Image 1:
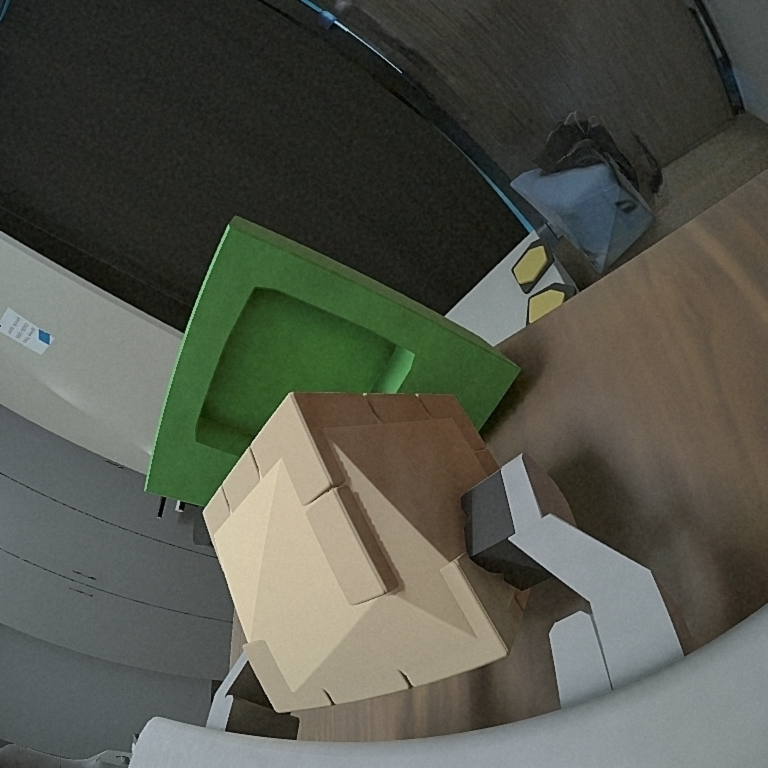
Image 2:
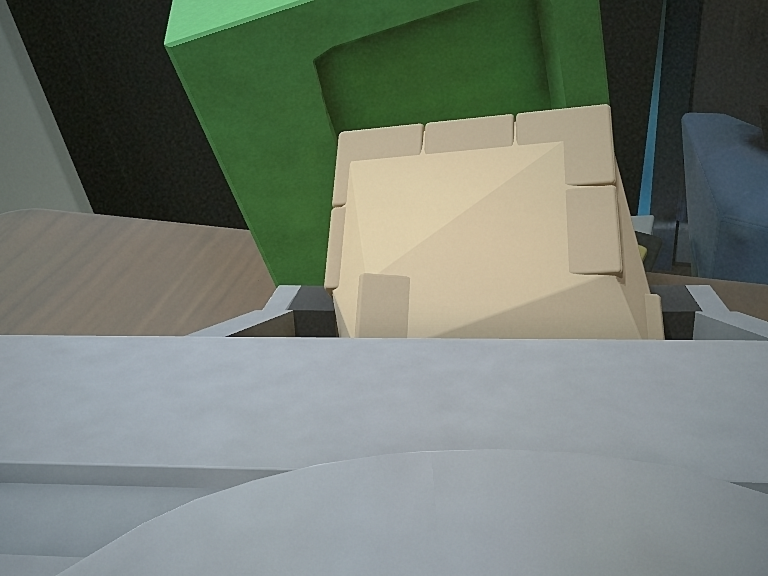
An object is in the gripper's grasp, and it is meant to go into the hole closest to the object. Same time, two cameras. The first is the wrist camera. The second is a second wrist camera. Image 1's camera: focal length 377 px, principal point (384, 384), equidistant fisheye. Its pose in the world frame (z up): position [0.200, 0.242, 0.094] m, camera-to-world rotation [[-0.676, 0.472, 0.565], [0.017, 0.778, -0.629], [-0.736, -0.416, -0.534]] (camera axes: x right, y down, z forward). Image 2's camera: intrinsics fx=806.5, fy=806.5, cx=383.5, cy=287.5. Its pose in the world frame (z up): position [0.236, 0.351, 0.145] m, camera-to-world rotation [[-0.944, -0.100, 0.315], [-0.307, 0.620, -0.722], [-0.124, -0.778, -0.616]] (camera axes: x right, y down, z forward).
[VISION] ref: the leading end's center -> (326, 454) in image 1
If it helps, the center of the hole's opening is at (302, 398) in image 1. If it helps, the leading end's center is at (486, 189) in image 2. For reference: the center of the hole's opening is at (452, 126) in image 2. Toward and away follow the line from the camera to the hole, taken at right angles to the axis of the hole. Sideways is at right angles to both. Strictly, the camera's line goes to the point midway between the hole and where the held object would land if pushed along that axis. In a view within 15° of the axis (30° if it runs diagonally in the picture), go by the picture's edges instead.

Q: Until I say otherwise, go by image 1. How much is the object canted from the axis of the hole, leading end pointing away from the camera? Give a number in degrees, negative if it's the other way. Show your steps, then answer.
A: If it were straight, the object would be seen about 42° from end-on
It's seen about 71° from end-on
Its back end leans 71 - 42 = 29° away from the camera, so its leading end points toward the camera
Answer: -29
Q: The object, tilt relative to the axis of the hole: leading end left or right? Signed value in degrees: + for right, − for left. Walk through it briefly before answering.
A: Leading end at (326, 454)
50 mm back along its center line: (416, 628)
If it were straight, that would be at (388, 630)
The difference has a component of 32.6 px right
At about 4.84 px/mm, that's 32.6 / 4.84 = 6.7 mm
Its back end leans asin(6.7 / 50) = 8° that way, so its leading end points left
Answer: -8
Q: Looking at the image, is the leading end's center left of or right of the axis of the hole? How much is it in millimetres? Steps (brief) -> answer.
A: Leading end at (326, 454), hole at (302, 398)
Gap along the axis ≈ 29.5 mm
Pushed straight in, it lands at (309, 396)
Its miss has a component of 7.3 px right
Scale that way ≈ 3.06 px/mm
Offset = 7.3 / 3.06 = 2.4 mm
Answer: right, 2.4 mm
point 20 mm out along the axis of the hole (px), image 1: (312, 435)
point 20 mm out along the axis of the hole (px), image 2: (469, 164)
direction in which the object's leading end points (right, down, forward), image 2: [0.06, -0.91, 0.42]
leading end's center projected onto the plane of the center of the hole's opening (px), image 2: (459, 131)
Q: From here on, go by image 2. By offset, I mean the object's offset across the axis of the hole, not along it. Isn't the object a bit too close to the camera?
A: No
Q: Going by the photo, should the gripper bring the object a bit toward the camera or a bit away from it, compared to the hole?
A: A bit toward the camera, 2.1 mm.
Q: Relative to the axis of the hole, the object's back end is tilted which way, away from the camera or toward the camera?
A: away
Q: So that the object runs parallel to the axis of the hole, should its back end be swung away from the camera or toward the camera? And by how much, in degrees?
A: toward, 21°
